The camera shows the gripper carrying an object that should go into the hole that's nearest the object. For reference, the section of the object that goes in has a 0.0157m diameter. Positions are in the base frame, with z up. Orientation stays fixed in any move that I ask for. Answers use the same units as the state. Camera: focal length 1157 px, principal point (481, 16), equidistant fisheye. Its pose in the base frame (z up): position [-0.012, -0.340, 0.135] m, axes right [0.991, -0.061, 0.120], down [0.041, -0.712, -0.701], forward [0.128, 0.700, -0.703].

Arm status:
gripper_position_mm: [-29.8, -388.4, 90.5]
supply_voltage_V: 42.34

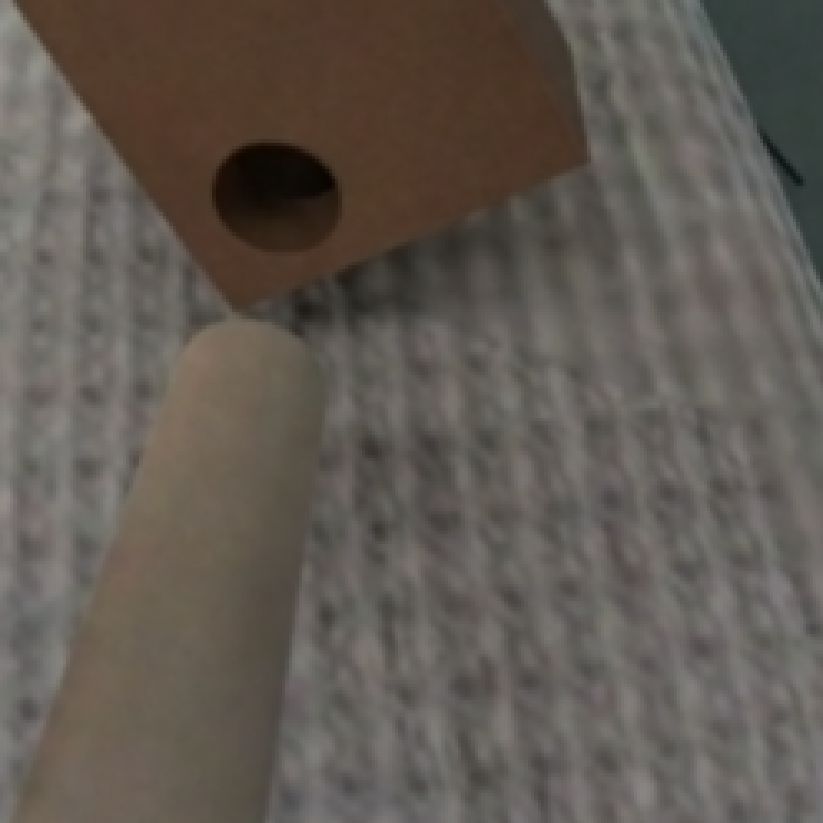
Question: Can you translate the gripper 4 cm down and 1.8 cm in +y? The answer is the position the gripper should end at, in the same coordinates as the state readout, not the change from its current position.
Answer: [-29.8, -370.4, 50.5]
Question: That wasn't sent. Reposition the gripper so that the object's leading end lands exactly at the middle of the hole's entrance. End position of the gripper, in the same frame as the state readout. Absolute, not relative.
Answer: [-29.2, -356.4, 76.8]
